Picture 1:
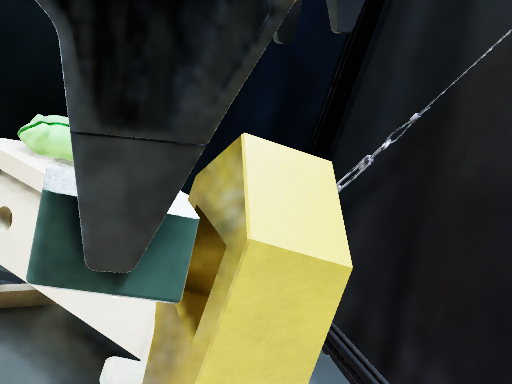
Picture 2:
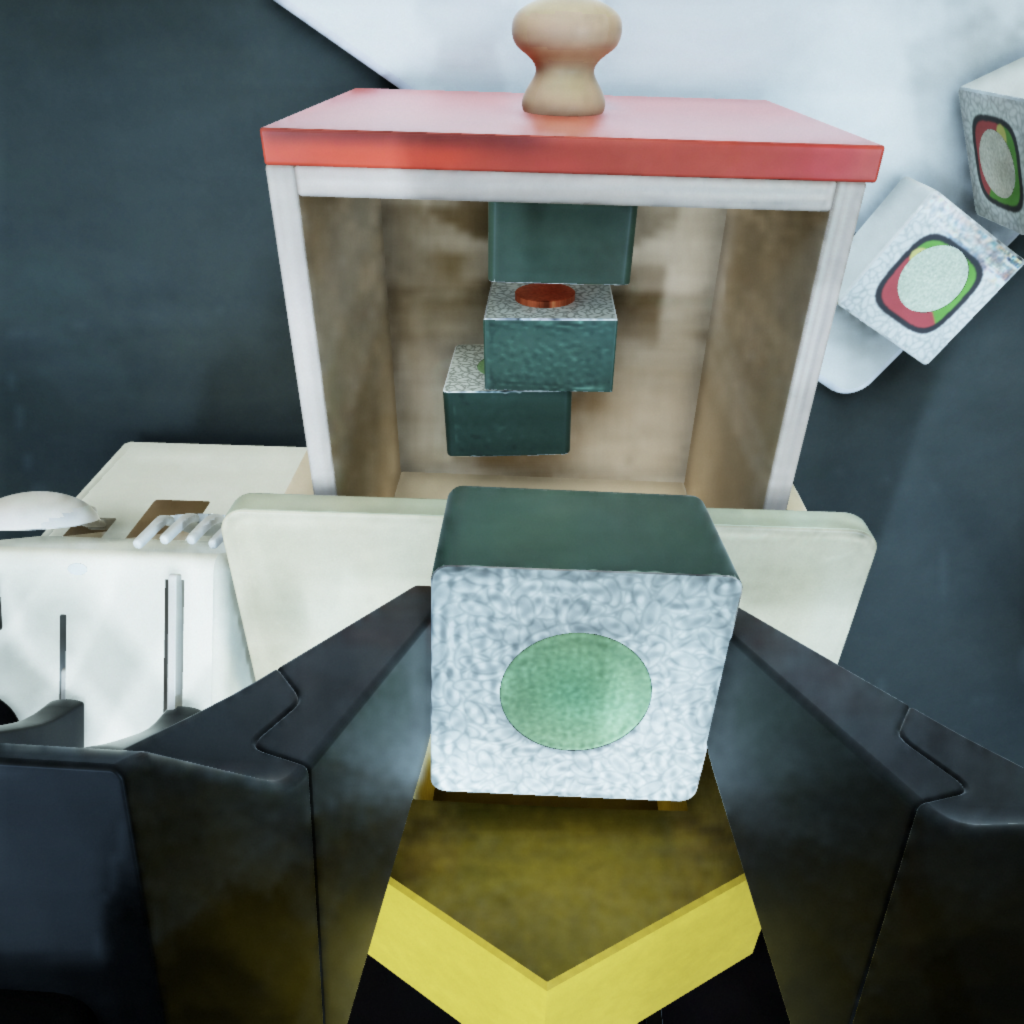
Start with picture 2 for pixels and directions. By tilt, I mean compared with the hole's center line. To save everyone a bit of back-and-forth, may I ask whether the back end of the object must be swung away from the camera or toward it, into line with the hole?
Toward
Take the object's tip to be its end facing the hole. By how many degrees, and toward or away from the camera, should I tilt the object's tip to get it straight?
7 degrees, away from the camera.
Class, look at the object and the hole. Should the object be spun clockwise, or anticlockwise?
clockwise
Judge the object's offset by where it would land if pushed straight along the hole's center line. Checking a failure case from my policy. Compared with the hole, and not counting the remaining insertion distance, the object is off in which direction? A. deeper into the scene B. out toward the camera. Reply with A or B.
B
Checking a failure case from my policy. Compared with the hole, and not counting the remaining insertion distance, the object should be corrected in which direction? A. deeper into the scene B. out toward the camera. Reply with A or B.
A
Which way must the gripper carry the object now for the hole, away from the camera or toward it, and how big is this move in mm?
Away from the camera, 5.3 mm.
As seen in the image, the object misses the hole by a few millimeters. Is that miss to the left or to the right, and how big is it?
To the right, 1.7 mm
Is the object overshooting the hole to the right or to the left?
right
